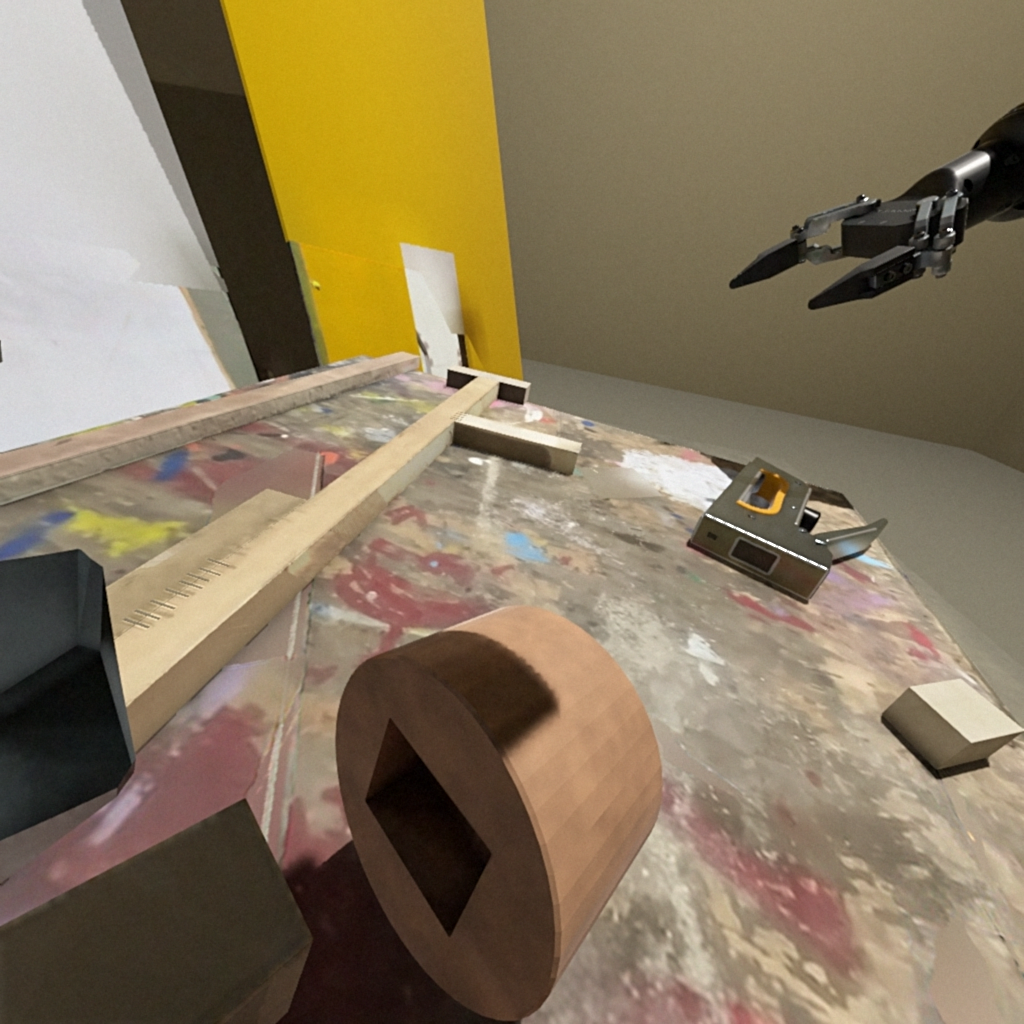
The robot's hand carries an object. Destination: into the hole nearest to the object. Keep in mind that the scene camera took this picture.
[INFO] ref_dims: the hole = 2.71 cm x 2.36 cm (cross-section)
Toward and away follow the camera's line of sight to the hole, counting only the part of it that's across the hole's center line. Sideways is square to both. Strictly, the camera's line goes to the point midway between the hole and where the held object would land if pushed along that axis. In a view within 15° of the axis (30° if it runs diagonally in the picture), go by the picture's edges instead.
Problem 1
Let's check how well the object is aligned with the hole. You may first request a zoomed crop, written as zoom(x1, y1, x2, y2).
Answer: zoom(170, 394, 800, 1024)
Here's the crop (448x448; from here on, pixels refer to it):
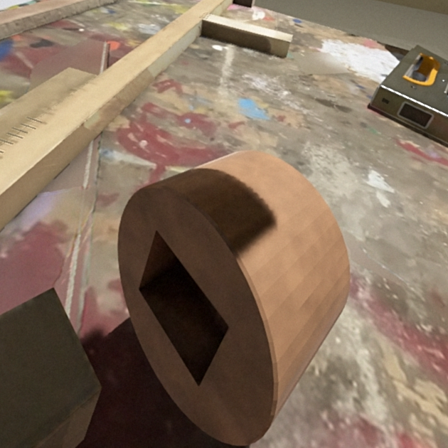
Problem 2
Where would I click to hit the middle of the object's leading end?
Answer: (68, 359)
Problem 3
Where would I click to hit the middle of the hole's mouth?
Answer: (176, 305)
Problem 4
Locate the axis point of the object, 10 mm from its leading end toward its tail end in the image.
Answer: (11, 400)
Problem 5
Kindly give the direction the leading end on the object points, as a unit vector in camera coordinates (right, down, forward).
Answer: [0.61, -0.06, 0.79]
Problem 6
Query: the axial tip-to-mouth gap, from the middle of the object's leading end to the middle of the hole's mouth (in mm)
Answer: 20.8 mm
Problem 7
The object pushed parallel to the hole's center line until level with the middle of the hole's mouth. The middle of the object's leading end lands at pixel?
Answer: (154, 298)
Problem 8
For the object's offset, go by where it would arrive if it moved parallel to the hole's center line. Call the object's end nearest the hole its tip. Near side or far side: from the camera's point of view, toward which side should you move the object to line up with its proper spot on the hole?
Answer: Near side
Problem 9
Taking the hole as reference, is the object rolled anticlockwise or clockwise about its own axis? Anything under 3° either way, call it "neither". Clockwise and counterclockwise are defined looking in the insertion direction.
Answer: neither
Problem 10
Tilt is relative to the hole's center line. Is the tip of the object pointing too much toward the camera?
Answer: No
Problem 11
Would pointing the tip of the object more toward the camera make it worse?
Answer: No
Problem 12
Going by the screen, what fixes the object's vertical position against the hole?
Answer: Bring it lower
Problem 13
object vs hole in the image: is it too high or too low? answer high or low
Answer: high
